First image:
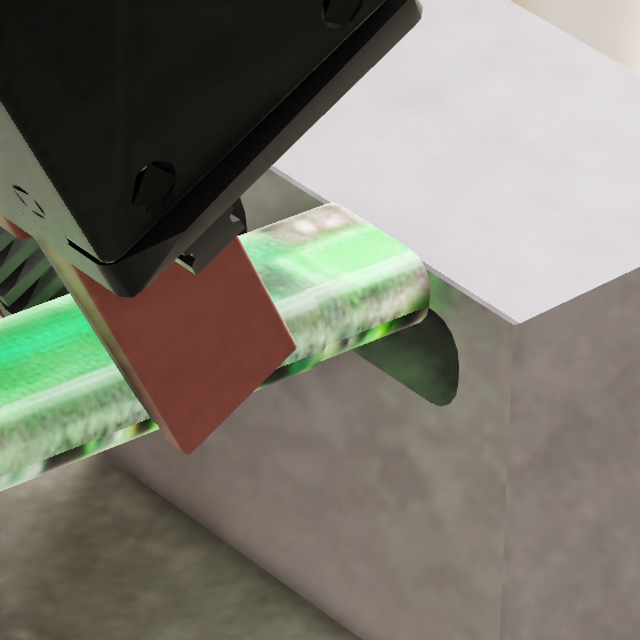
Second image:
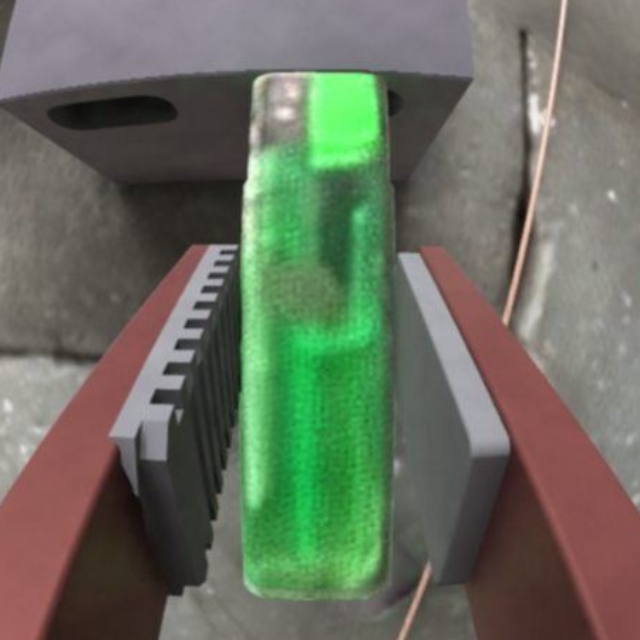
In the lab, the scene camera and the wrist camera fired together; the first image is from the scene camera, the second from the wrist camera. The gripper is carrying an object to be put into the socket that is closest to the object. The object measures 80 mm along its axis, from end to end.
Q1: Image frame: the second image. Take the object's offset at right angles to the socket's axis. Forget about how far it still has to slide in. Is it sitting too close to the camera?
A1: Yes

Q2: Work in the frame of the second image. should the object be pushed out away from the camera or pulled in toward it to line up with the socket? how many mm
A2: pushed out away from the camera, 9.9 mm

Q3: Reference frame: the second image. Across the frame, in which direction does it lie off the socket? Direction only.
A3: left

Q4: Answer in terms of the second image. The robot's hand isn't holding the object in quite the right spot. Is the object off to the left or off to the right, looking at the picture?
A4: It's off to the left.

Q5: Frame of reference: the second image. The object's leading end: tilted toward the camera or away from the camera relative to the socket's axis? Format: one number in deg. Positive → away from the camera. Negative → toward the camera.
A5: +3.7

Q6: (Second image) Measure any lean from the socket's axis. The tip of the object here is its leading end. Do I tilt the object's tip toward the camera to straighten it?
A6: Yes.

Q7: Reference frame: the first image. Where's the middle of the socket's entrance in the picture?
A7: (390, 330)

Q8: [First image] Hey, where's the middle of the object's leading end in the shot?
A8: (373, 262)

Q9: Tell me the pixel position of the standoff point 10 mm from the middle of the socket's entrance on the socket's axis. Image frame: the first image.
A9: (331, 357)

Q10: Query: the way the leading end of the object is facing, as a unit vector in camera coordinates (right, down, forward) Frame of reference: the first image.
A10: [0.73, -0.30, 0.62]

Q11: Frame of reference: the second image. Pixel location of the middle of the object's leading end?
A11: (319, 88)

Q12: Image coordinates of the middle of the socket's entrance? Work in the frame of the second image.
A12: (331, 103)

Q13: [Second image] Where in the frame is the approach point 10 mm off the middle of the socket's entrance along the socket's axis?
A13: (331, 154)

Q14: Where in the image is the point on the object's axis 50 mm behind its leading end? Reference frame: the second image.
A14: (317, 400)

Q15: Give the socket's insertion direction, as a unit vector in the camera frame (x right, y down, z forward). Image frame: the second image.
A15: [0.00, -1.00, -0.03]

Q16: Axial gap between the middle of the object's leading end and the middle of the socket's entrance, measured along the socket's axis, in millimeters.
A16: 1.5 mm

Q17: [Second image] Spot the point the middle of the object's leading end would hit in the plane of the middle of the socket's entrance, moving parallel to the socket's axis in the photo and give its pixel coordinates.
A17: (319, 80)

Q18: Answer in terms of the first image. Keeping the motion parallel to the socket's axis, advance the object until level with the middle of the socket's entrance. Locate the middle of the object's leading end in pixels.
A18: (381, 258)
